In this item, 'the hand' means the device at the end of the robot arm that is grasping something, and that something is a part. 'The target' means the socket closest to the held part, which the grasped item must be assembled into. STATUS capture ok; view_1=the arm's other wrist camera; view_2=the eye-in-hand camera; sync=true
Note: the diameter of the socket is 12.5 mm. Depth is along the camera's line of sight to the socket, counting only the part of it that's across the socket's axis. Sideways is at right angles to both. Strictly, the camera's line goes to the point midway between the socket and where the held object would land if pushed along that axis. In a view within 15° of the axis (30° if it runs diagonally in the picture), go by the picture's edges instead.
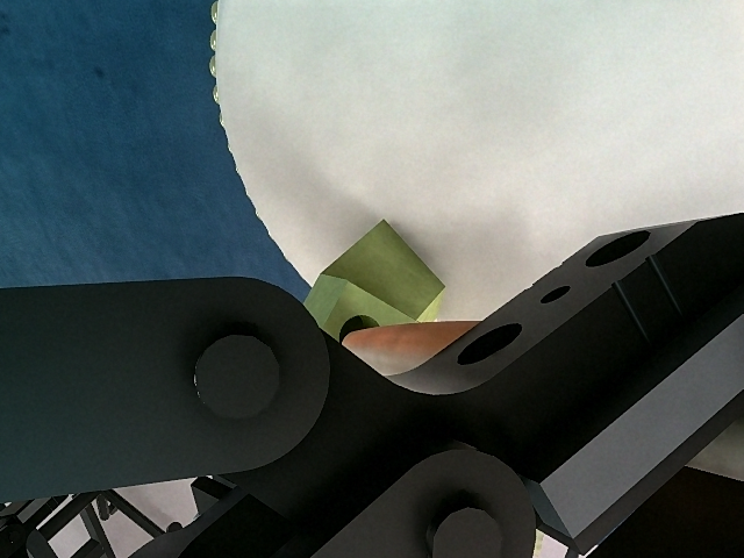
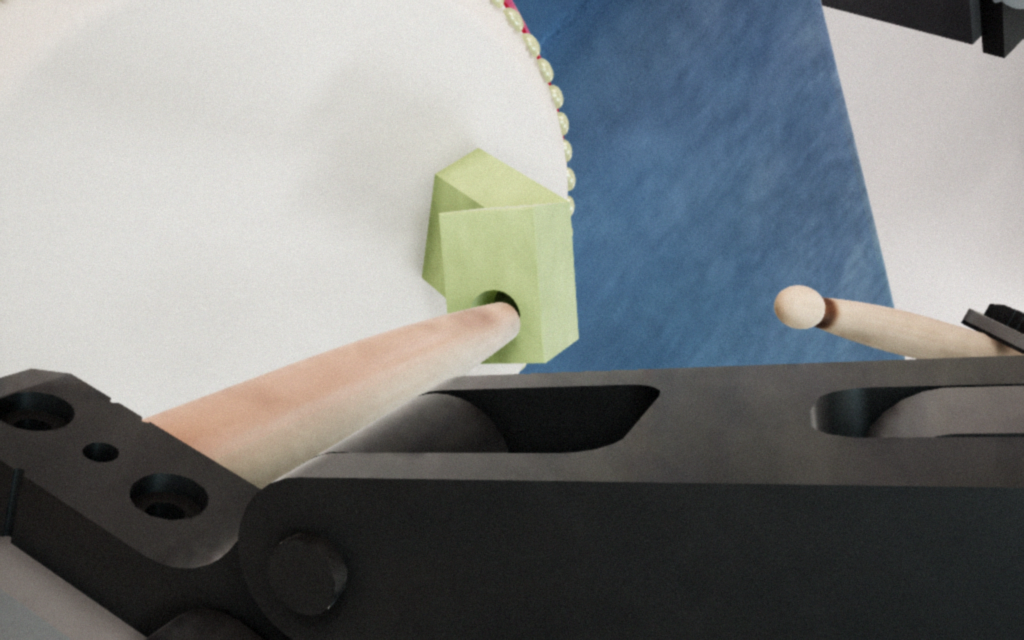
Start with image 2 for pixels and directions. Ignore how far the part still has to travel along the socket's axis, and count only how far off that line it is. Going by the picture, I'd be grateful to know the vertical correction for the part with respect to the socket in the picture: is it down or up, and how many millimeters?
Up, 1.9 mm
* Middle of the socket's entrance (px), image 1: (360, 337)
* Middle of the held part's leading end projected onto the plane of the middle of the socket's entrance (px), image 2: (507, 319)
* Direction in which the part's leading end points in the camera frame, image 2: [0.41, -0.19, 0.89]
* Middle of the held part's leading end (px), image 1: (355, 347)
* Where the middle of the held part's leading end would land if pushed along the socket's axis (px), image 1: (353, 346)
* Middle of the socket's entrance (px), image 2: (494, 316)
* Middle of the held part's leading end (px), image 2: (504, 320)
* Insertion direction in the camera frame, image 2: [0.31, -0.16, 0.94]
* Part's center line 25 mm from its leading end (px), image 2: (453, 344)
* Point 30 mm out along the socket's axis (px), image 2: (445, 339)
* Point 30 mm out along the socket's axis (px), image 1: (397, 355)
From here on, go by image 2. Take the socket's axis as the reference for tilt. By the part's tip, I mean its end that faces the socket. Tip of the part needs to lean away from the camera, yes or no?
Yes
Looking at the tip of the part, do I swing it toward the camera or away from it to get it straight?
Away
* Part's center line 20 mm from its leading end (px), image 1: (380, 351)
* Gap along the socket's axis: 2.4 mm
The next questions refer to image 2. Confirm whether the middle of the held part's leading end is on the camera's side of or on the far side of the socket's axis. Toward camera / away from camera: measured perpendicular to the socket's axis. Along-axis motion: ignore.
Camera's side
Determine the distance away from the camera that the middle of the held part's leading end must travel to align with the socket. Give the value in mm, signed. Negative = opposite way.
+2.7
